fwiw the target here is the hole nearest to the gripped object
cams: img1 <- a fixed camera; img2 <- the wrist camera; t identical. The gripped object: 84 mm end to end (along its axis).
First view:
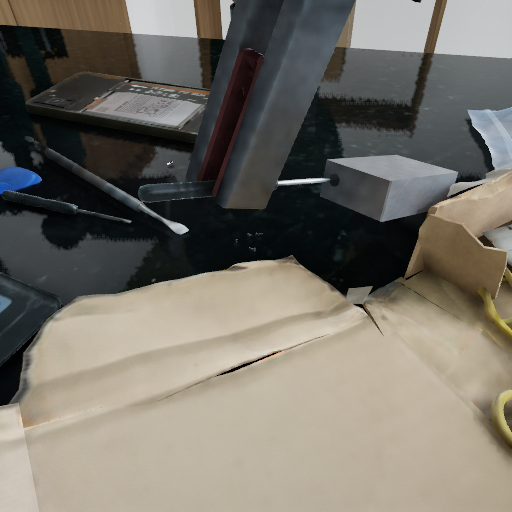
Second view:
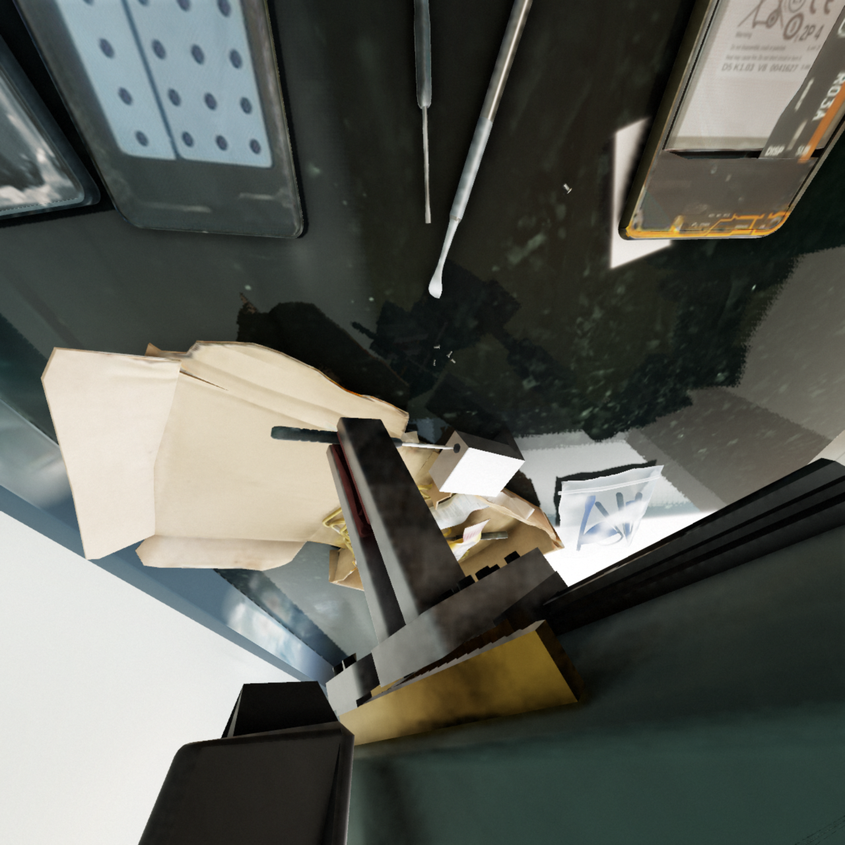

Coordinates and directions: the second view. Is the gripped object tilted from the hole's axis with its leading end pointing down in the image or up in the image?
Up

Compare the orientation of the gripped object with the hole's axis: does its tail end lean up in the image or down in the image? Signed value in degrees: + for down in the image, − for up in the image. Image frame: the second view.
6

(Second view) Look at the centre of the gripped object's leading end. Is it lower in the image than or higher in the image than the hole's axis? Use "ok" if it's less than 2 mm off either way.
ok
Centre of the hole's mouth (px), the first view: (334, 180)
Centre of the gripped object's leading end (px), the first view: (329, 179)
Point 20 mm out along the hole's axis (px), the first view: (298, 183)
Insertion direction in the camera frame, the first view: [0.78, -0.18, 0.60]
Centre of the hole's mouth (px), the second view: (456, 448)
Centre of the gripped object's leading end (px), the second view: (452, 448)
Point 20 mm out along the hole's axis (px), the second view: (427, 441)
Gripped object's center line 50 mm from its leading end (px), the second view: (363, 440)
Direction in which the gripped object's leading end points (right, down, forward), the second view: [0.82, 0.12, 0.56]
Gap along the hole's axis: 0.3 cm
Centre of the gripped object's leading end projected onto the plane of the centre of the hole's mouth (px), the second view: (457, 449)
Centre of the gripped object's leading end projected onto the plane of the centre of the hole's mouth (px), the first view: (334, 178)
